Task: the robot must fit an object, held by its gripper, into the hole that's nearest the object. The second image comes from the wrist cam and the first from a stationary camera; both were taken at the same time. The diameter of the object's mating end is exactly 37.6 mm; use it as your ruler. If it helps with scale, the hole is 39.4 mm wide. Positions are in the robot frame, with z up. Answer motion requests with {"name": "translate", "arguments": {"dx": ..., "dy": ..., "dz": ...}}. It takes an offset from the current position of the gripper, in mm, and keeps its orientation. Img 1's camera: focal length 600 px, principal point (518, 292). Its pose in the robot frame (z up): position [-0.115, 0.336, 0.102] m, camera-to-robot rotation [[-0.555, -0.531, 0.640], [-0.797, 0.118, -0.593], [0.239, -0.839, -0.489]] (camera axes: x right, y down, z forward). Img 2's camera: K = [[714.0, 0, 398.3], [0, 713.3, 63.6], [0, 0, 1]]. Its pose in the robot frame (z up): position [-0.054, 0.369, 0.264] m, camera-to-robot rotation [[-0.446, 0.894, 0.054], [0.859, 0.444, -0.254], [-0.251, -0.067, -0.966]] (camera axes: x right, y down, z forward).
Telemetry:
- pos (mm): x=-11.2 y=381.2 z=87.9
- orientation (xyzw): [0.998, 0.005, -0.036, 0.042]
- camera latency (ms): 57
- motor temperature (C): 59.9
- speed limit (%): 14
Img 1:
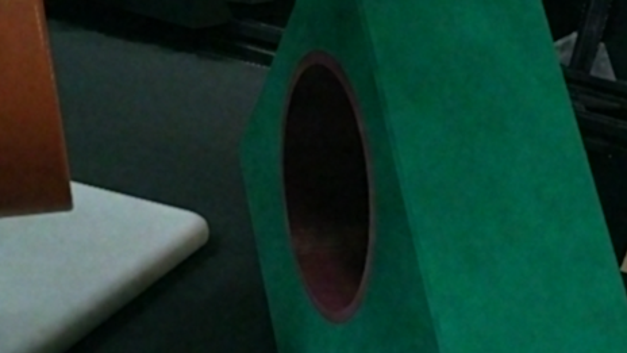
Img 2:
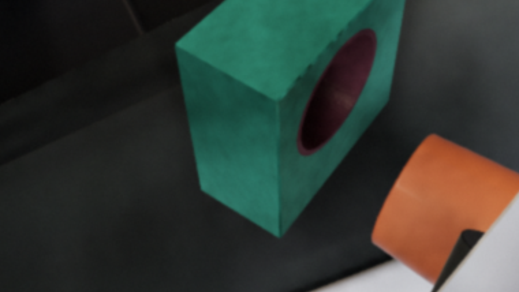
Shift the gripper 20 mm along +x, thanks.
{"name": "translate", "arguments": {"dx": 20.0, "dy": 0.0, "dz": 0.0}}
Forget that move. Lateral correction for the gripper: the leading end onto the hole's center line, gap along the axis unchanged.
{"name": "translate", "arguments": {"dx": -13.3, "dy": 0.0, "dz": -10.5}}
